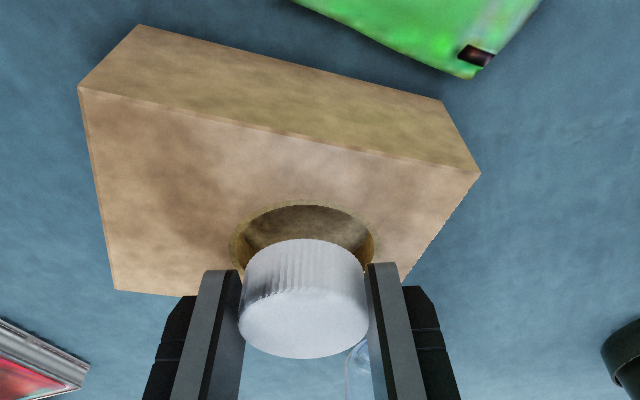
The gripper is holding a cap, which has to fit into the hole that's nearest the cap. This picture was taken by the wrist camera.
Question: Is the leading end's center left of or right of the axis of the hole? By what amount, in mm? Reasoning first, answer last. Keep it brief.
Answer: Leading end at (304, 275), hole at (305, 254)
Gap along the axis ≈ 4.2 mm
Pushed straight in, it lands at (304, 262)
Its miss has a component of 0.9 px left
Scale that way ≈ 3.63 px/mm
Offset = 0.9 / 3.63 = 0.2 mm
Answer: Left, 0.2 mm
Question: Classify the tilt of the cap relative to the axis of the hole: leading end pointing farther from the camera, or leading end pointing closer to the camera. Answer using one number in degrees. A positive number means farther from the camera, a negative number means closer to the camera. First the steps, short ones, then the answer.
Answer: If it were straight, the cap would be seen about 55° from end-on
It's seen about 53° from end-on
Its back end leans 55 - 53 = 2° closer to the camera, so its leading end points farther from the camera
Answer: 2
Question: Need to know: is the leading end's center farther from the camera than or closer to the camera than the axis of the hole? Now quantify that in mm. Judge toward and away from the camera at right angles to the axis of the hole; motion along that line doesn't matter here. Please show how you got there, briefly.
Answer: Leading end at (304, 275), hole at (305, 254)
Gap along the axis ≈ 4.2 mm
Pushed straight in, it lands at (304, 262)
Its miss has a component of 8.4 px farther from the camera
Scale that way ≈ 2.25 px/mm
Offset = 8.4 / 2.25 = 3.7 mm
Answer: Farther, 3.7 mm
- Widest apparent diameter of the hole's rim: 139 px
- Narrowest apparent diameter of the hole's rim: 88 px
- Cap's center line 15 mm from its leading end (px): (303, 326)
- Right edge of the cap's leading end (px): (362, 275)
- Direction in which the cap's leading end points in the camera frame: [-0.02, -0.66, 0.75]
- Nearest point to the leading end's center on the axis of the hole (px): (305, 266)
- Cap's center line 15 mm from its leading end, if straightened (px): (304, 327)
